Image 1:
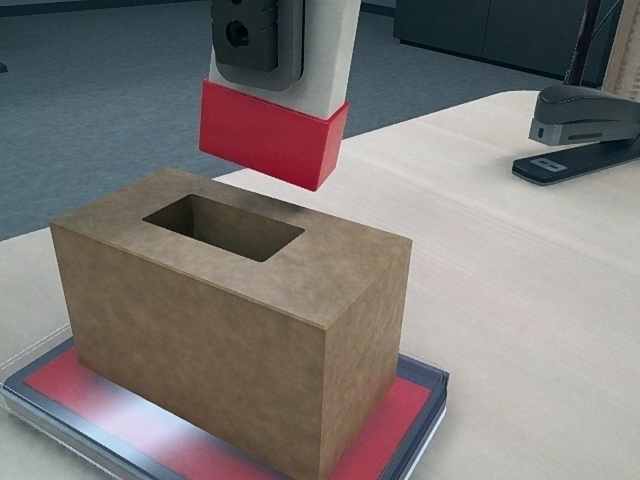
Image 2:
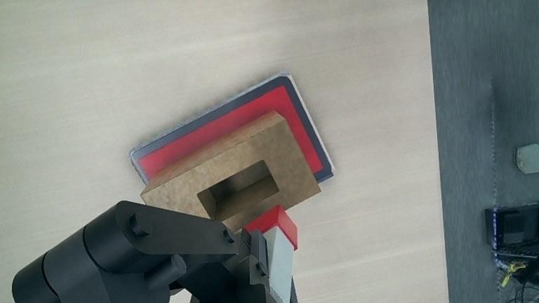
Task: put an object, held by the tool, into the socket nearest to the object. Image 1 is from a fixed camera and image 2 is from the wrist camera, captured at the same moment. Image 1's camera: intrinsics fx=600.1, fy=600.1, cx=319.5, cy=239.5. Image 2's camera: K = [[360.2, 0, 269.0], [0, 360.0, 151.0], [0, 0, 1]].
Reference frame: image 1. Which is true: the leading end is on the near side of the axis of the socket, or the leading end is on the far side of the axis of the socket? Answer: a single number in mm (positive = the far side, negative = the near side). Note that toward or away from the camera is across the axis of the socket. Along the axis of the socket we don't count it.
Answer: 18.6
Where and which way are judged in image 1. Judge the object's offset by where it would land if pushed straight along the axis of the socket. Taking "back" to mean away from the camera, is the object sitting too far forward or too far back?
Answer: too far back
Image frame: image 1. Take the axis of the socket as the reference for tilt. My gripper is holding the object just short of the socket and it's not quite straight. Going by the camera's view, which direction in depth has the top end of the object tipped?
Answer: Toward the camera
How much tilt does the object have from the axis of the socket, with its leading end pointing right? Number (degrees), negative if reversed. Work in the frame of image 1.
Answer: -6.9
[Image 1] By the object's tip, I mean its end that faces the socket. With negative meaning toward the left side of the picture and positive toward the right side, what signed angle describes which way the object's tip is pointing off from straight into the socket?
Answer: -6.9°
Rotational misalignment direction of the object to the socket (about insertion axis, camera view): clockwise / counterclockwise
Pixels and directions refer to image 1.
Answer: counterclockwise
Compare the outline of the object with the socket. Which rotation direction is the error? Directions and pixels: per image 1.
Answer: Counterclockwise
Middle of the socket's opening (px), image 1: [223, 224]
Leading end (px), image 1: [267, 159]
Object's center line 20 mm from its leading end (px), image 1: [276, 97]
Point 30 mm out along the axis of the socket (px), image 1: [217, 121]
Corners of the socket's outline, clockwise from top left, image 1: [140, 219], [191, 193], [307, 229], [262, 263]
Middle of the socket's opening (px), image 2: [238, 192]
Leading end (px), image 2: [260, 234]
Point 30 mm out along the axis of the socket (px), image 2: [240, 212]
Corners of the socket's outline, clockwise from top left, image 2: [195, 194], [263, 159], [280, 191], [214, 225]
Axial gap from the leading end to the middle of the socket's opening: 12.1 mm
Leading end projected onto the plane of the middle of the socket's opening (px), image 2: [258, 225]
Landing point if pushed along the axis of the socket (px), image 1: [268, 195]
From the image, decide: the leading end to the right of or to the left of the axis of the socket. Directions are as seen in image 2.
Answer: Right
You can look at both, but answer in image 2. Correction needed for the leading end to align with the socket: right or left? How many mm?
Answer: Left, 7.9 mm
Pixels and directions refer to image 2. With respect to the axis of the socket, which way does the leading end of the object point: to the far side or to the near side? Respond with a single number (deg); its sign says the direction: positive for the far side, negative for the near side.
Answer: -1.1
